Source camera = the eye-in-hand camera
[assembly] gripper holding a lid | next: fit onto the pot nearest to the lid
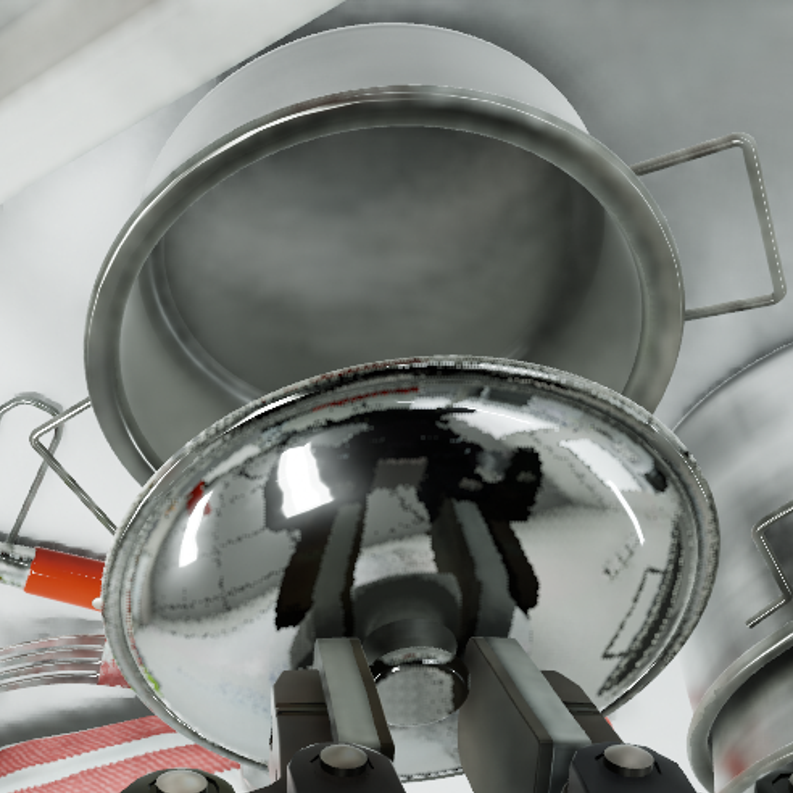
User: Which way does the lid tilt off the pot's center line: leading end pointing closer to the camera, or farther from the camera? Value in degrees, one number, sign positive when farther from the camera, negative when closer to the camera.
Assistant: 4
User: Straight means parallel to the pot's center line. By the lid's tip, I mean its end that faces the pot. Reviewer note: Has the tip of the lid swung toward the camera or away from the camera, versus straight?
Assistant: The tip has swung 4° away from the camera.
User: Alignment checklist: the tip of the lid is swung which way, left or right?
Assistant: left
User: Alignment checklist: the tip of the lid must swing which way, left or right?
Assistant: right
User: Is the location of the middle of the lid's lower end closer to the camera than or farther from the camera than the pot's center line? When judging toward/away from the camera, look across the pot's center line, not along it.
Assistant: Farther
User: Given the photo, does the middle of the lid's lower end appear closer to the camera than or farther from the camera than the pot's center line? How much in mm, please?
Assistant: 15 mm farther
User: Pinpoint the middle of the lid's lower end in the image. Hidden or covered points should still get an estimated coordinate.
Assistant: (400, 604)
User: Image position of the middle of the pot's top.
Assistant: (374, 380)
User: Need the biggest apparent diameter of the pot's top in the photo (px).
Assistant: 610
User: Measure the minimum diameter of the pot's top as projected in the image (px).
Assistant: 473
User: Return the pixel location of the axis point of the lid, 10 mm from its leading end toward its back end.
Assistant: (408, 651)
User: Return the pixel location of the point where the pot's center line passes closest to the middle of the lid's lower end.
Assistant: (388, 541)
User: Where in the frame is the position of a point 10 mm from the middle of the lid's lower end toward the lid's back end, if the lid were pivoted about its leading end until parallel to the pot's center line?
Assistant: (404, 654)
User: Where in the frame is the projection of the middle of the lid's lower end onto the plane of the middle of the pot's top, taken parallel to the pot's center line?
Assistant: (385, 446)
